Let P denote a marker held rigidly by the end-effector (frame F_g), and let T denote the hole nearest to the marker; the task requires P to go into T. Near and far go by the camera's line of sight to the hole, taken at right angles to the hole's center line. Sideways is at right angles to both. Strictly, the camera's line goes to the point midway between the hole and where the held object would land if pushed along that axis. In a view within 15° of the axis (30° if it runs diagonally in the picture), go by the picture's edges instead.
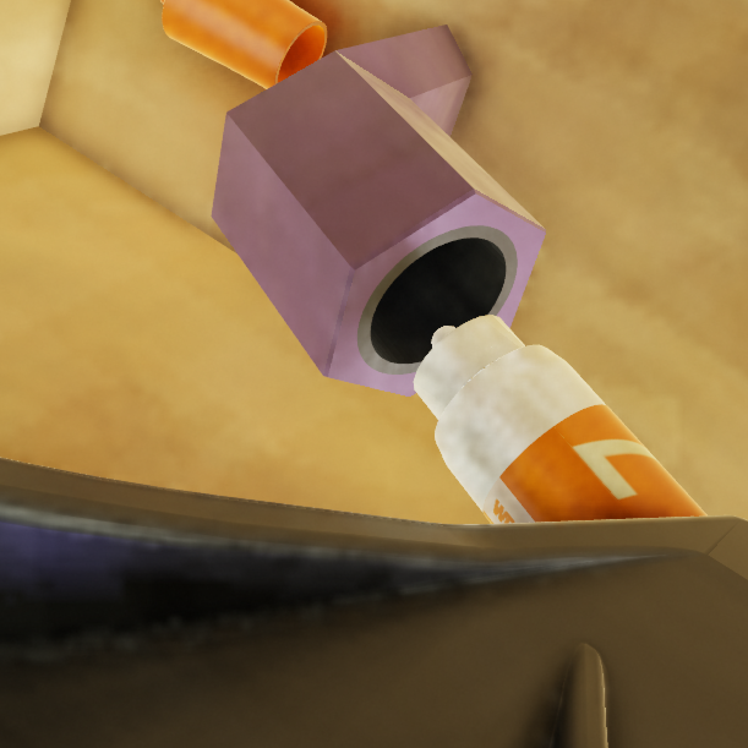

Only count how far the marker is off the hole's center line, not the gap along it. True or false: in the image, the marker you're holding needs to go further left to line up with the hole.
False
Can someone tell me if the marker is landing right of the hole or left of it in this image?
It's landing left of it.
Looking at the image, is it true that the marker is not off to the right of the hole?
Yes
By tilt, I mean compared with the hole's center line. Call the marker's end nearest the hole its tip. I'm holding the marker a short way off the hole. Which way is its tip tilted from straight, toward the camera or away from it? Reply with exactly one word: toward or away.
toward
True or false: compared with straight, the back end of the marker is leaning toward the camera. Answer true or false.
false
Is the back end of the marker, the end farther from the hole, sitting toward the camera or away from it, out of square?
Away from it
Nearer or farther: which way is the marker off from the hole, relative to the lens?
Nearer
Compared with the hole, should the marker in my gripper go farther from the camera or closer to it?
It should go farther from the camera.
